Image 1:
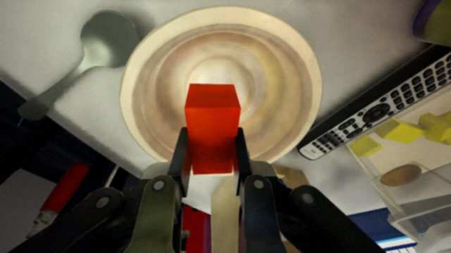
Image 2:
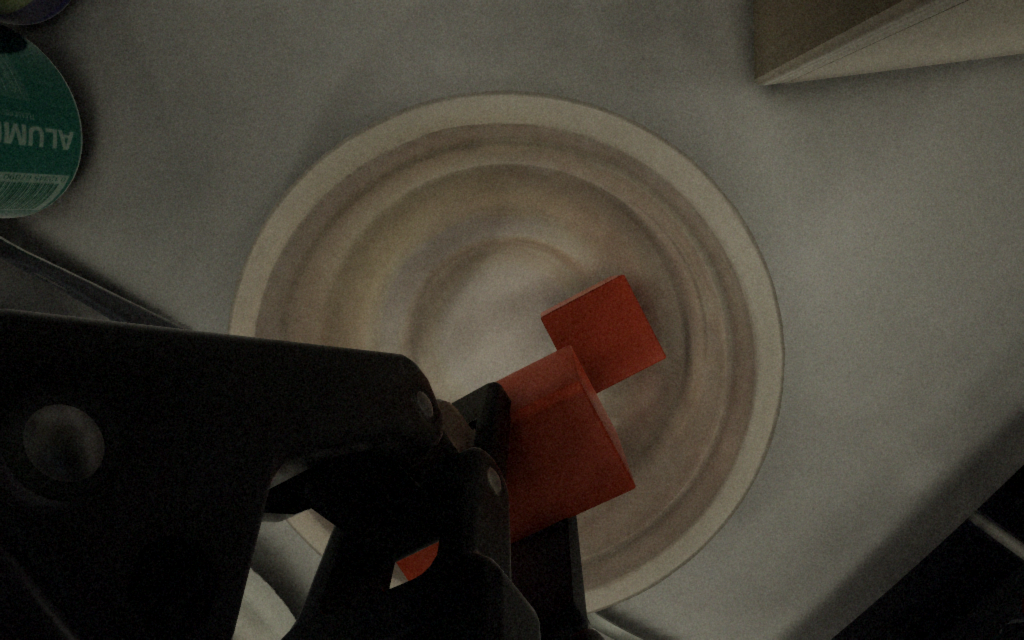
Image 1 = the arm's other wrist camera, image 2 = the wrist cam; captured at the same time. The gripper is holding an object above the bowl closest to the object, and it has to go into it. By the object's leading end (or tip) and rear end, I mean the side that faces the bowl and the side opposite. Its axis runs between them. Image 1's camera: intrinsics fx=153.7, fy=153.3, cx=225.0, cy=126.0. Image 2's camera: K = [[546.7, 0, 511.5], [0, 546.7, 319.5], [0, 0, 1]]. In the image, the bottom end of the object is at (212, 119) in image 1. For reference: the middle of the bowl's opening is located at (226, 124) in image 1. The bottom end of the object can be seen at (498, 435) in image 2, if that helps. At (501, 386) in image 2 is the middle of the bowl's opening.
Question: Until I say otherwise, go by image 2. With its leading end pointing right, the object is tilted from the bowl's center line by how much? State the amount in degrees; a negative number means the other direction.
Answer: 0
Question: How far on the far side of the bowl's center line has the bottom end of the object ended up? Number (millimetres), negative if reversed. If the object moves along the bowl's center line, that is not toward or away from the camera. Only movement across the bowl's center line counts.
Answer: 13.6
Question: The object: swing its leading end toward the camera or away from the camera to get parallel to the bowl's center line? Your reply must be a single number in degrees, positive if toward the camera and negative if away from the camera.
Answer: -1
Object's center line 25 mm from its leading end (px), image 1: (212, 142)
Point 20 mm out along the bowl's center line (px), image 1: (229, 142)
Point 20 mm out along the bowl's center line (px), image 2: (497, 414)
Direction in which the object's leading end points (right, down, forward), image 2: [0.03, -0.23, 0.97]
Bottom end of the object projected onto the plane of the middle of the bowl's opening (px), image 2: (499, 432)
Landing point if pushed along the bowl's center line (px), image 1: (212, 118)
